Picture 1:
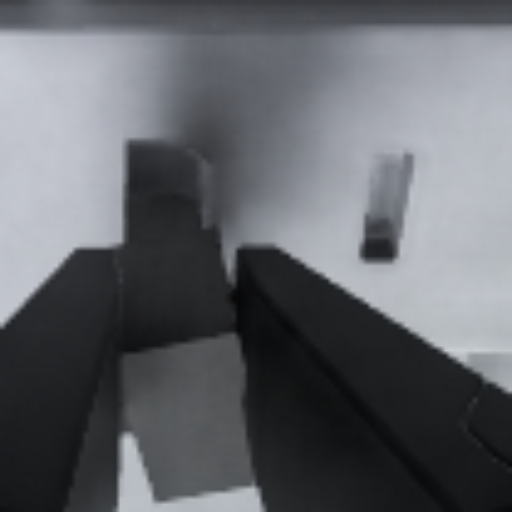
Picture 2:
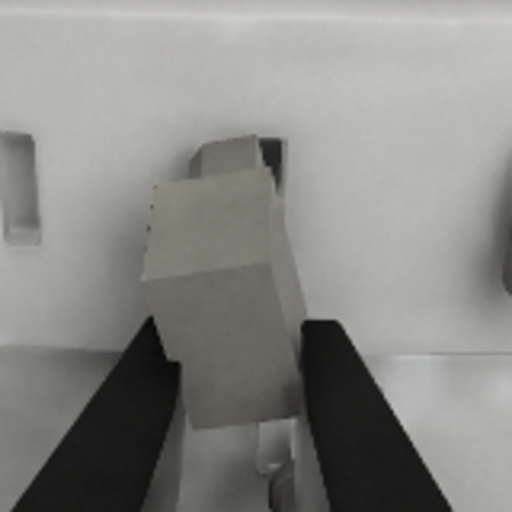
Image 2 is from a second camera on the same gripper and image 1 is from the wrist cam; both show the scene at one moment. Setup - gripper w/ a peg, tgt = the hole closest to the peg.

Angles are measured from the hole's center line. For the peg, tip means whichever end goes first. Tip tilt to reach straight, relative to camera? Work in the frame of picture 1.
2° toward the camera.
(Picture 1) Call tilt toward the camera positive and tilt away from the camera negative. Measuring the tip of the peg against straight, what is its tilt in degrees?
-2°
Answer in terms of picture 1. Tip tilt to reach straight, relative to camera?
2° toward the camera.
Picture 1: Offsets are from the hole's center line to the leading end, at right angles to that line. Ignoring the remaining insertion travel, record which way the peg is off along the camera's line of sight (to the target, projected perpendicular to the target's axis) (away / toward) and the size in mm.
Away, 4 mm
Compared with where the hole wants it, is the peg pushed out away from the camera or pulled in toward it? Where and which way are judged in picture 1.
Pushed out
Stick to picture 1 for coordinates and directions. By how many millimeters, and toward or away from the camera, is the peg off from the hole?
4 mm away from the camera.
